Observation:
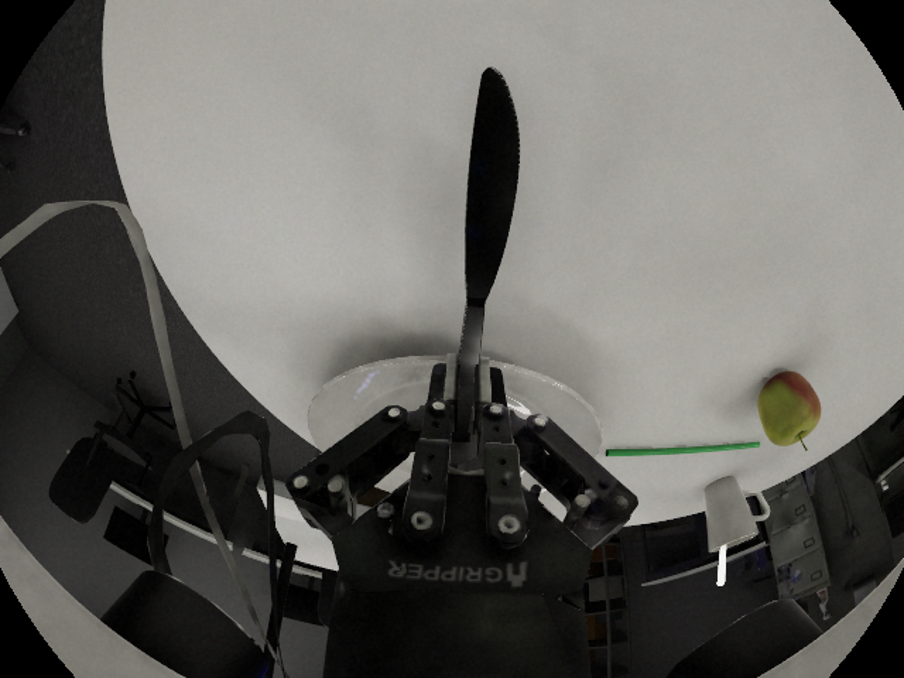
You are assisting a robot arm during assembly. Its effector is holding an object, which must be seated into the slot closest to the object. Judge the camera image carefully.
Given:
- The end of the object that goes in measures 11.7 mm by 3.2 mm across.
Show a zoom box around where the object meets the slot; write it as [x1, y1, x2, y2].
[380, 350, 530, 500]
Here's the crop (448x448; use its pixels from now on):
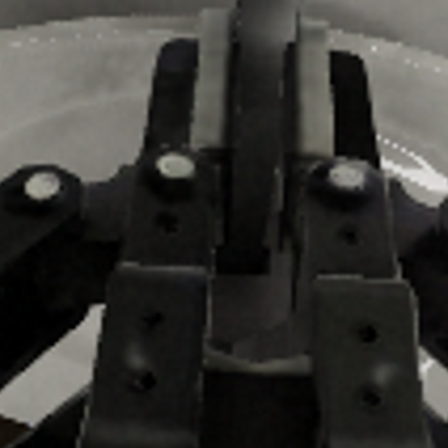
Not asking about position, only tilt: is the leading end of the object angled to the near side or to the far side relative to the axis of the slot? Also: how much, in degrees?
Near side, 0.4°
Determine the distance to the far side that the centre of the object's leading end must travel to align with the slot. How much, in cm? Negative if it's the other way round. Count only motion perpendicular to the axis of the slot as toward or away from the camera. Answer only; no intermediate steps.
+0.1
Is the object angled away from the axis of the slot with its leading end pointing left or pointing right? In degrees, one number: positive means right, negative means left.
+1.0
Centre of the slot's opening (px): (233, 259)
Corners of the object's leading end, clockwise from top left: (209, 250), (259, 251), (259, 263), (209, 262)
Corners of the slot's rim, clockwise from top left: (197, 242), (270, 245), (270, 276), (196, 272)
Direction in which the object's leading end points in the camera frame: [-0.05, 0.71, 0.70]
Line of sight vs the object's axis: 30.0°
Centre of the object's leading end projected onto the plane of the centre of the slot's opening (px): (233, 261)
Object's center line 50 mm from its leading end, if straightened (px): (256, 124)
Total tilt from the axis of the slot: 1.1°
